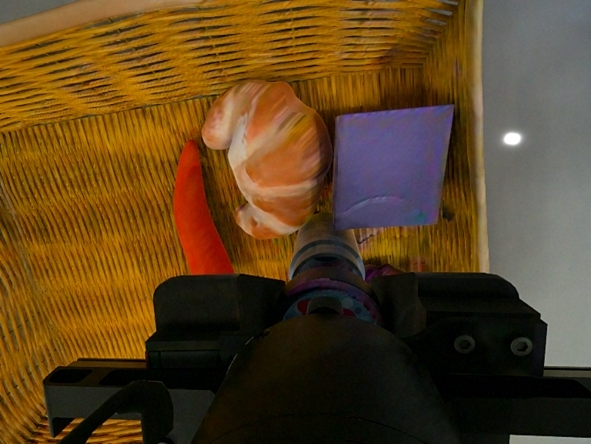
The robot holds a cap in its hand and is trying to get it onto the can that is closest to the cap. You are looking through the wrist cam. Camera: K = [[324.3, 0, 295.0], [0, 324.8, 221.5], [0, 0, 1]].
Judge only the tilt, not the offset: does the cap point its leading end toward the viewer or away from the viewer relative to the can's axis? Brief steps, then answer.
If it were straight, the cap would be seen about 33° from end-on
It's seen about 27° from end-on
Its tail end leans 33 - 27 = 6° toward the viewer, so its leading end points away from the viewer
So: away
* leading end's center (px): x=327, y=317
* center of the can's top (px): x=327, y=286
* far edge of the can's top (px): x=328, y=318
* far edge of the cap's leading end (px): x=329, y=365
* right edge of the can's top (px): x=364, y=286
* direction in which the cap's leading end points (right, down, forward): [0.09, -0.19, 0.98]
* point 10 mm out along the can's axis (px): x=327, y=296
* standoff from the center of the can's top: 28.5 mm
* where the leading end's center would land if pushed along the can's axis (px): x=326, y=287
